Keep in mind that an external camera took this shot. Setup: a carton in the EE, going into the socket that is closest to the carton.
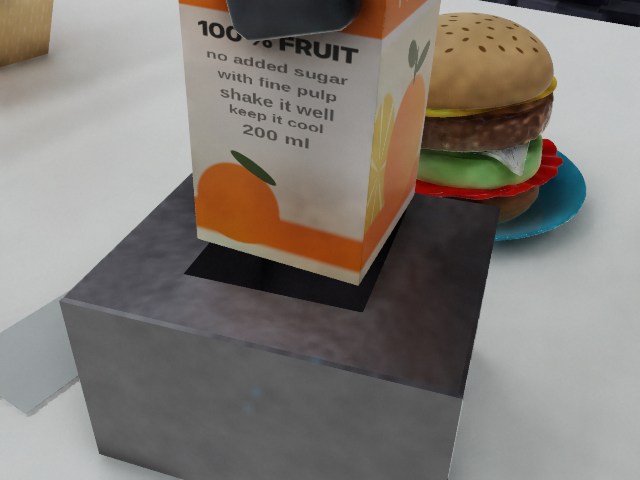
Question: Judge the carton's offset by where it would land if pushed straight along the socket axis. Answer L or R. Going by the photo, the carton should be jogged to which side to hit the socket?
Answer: L

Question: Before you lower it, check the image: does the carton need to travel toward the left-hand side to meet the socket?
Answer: Yes

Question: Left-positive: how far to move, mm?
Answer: 2 mm

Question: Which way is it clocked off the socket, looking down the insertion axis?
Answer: Clockwise

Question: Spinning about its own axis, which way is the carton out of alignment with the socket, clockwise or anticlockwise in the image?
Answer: It's out clockwise.

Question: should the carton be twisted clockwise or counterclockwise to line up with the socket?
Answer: counterclockwise

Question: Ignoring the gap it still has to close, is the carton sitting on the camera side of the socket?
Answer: No

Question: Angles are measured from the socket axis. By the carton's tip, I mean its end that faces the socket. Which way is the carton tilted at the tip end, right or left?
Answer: Left
